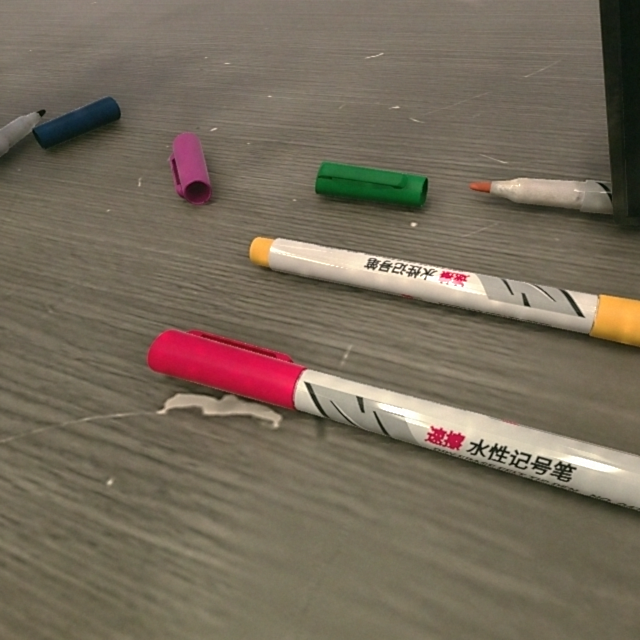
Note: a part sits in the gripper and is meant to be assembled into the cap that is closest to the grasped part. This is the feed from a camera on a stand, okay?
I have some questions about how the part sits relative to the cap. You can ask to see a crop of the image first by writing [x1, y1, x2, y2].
[370, 80, 570, 280]
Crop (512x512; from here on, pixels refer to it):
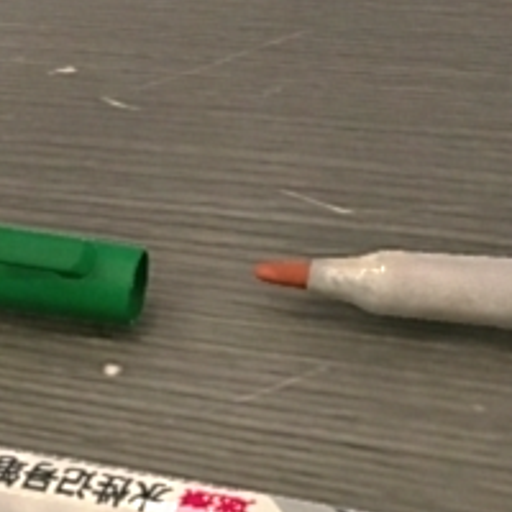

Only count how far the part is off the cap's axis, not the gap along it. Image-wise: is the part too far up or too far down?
Too far up

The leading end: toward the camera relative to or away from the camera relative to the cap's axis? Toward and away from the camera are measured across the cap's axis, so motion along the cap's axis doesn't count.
away

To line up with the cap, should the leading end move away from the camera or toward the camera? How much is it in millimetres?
toward, 6.0 mm

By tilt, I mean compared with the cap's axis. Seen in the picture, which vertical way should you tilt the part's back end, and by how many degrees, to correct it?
Down, 3°

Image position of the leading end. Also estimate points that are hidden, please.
(254, 271)

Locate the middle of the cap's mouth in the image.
(139, 287)

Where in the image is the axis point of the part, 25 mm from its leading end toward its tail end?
(450, 288)

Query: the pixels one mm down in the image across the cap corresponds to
7.6

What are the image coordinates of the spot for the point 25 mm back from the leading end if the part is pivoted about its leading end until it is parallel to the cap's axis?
(449, 296)

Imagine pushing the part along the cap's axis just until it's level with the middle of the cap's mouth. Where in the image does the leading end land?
(153, 258)
